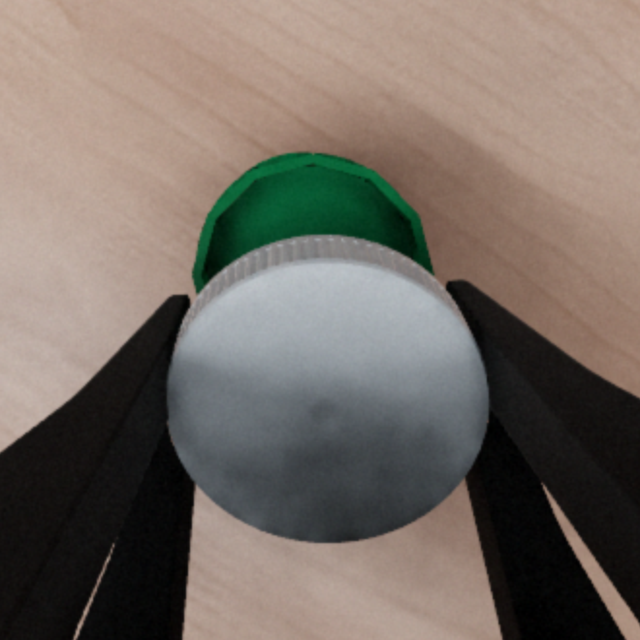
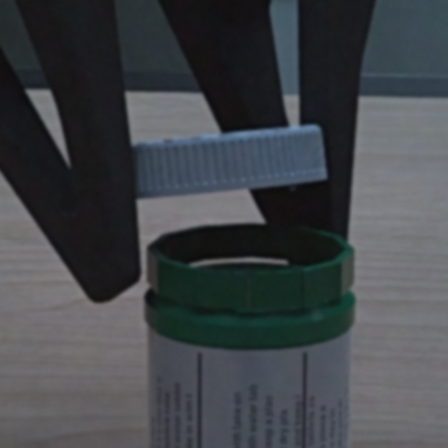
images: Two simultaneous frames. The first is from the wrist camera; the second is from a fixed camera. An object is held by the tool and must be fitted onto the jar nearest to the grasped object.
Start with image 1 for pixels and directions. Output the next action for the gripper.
Swing the object's back end 13° toward the top of the picture, pivoting on its leading end. Shift the object 1.1 mm to the left and 12.8 mm toward the top of the picture. Then slide it straight on.
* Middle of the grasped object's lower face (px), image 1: (321, 376)
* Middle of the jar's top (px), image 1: (311, 276)
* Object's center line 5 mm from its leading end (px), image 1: (323, 395)
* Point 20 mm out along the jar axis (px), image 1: (320, 301)
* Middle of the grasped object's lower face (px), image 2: (208, 190)
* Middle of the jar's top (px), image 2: (250, 246)
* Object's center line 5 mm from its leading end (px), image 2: (206, 161)
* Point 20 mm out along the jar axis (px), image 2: (250, 131)
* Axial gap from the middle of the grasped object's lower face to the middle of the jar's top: 7.4 mm
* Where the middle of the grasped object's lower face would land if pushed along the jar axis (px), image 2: (209, 231)
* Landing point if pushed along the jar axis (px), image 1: (318, 361)

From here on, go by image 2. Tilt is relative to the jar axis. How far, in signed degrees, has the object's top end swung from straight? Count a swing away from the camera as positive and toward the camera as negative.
+12°

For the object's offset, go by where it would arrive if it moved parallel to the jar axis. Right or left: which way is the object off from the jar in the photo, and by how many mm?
Left, 7.1 mm

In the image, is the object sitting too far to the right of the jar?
No

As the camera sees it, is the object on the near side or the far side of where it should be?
the far side

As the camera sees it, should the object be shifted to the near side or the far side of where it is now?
the near side
